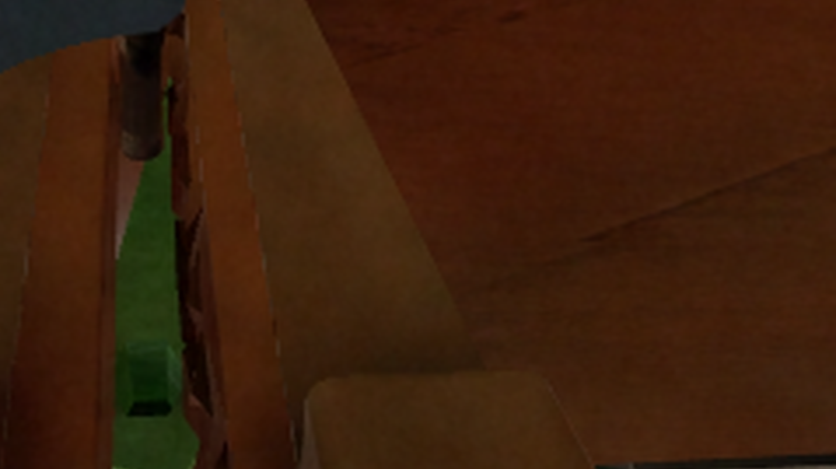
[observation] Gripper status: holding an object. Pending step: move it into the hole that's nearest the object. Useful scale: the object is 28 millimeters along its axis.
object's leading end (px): (142, 150)
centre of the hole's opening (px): (147, 377)
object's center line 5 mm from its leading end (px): (140, 86)
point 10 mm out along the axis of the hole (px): (143, 333)
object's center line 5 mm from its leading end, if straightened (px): (140, 112)
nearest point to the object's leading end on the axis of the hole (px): (139, 283)
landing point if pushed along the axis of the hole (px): (148, 261)
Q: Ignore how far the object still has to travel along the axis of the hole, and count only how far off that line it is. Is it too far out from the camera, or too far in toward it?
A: Too far out from the camera, 8.5 mm.
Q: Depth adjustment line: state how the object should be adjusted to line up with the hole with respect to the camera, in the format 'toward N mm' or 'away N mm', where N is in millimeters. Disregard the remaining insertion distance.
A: toward 8.5 mm
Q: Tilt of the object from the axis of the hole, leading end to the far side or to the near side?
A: near side
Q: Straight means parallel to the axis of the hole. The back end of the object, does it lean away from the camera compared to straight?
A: Yes
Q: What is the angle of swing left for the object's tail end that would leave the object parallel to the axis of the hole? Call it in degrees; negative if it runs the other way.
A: 2
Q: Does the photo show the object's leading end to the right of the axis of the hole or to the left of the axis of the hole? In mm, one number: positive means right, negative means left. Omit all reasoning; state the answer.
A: 0.7
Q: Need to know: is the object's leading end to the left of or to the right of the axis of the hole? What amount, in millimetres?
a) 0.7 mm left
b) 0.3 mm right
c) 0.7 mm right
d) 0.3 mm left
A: c
